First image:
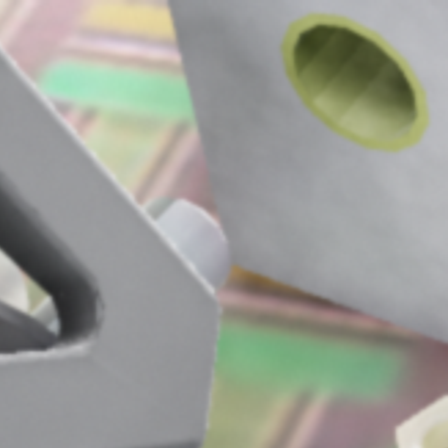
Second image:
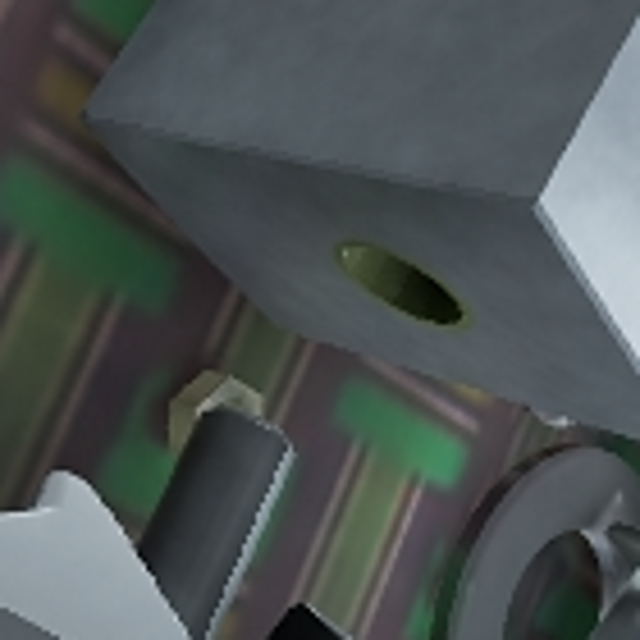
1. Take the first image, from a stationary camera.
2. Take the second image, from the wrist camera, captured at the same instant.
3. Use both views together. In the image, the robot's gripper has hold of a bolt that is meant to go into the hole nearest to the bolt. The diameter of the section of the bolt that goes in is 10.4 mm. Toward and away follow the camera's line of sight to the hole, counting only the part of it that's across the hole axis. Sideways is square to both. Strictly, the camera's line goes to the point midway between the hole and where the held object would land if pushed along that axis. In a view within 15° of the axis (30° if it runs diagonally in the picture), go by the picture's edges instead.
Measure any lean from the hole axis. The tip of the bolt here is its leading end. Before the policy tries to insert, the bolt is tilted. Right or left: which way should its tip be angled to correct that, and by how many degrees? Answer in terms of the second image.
Right, 5.9 degrees
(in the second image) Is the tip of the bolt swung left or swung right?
It's swung left.
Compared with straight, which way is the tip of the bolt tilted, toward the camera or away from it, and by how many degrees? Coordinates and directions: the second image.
Away from the camera, 4.3°
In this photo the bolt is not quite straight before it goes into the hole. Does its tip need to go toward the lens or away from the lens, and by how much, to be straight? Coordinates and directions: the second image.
Toward the lens, 4.3°
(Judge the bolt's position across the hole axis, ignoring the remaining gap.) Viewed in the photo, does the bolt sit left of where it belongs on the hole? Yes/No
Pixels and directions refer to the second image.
Yes
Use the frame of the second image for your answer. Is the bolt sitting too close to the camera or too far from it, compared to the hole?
Too close
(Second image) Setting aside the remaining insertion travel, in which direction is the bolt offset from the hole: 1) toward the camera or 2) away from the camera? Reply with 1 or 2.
1
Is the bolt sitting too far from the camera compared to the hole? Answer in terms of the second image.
No
